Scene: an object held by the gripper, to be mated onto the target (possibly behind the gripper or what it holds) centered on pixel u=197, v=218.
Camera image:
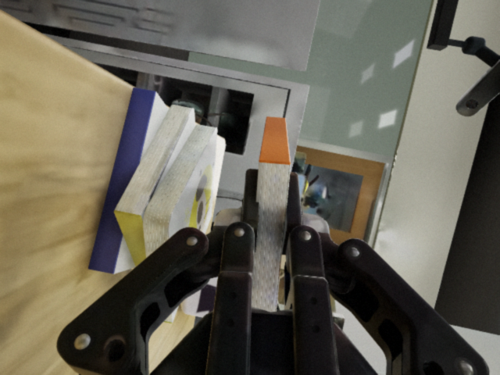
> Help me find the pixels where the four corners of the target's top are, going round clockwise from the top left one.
(217,123), (211,216), (173,324), (169,222)
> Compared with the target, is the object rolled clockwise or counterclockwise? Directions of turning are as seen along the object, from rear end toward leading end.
Clockwise
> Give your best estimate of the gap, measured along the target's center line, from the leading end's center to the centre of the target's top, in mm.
37.1
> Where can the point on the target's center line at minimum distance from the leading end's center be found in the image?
(252,229)
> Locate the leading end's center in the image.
(257,203)
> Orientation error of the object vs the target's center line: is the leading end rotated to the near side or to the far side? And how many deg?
1 deg to the far side
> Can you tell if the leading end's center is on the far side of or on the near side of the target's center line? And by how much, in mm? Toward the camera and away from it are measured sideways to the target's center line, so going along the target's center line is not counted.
Hard to tell from this view: probably between 18.0 mm to the near side and 2.0 mm to the near side. A closer look or another angle would help.
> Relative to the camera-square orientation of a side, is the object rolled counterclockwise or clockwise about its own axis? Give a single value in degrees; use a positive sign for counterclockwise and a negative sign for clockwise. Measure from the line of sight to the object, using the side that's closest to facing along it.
26
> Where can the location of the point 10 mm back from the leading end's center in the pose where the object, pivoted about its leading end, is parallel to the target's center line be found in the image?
(273,206)
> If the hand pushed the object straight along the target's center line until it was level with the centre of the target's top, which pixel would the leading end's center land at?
(198,192)
